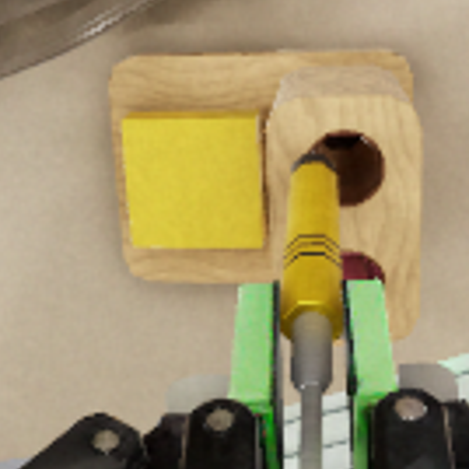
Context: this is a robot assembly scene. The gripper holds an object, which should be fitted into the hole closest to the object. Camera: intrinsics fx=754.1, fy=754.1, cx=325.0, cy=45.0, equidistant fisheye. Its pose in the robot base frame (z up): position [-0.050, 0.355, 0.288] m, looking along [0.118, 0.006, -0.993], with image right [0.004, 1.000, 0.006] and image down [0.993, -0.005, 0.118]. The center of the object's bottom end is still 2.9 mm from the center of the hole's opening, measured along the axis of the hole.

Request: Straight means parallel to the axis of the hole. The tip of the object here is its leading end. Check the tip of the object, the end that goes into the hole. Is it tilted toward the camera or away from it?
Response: Toward the camera
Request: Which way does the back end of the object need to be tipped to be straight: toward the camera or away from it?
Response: The back end needs to be tipped toward the camera.
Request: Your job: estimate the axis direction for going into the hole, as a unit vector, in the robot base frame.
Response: [0.00, 0.00, -1.00]
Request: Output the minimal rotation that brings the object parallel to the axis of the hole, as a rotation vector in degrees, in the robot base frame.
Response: [0, -9, 0]
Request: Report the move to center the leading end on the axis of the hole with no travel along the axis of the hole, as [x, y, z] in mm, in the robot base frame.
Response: [0.1, 9.1, 0.0]
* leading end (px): (313, 171)
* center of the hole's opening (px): (344, 169)
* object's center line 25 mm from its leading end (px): (313, 212)
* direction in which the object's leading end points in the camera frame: [-0.01, -0.27, 0.96]
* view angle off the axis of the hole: 16°
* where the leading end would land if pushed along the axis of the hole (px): (313, 169)
